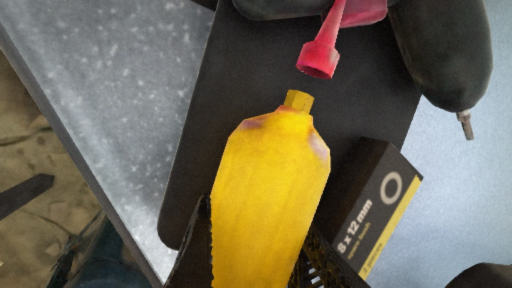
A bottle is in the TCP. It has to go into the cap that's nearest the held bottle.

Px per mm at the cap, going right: 1.9
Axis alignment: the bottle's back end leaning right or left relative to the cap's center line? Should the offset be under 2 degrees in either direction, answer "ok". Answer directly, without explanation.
Right
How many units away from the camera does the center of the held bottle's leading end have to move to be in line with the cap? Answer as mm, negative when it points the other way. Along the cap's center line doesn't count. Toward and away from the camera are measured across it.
-1.9
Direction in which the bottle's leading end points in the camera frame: [0.33, -0.94, -0.03]
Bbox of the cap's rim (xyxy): [298, 65, 328, 78]
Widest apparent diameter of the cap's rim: 32 px
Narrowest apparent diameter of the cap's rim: 8 px
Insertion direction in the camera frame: [0.36, -0.92, -0.15]
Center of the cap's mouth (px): x=313, y=71
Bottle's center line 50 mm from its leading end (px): x=270, y=181
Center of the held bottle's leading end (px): x=300, y=95
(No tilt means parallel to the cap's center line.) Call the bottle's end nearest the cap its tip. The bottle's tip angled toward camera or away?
away
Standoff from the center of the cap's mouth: 13.1 mm
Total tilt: 7 degrees
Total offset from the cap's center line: 2.4 mm
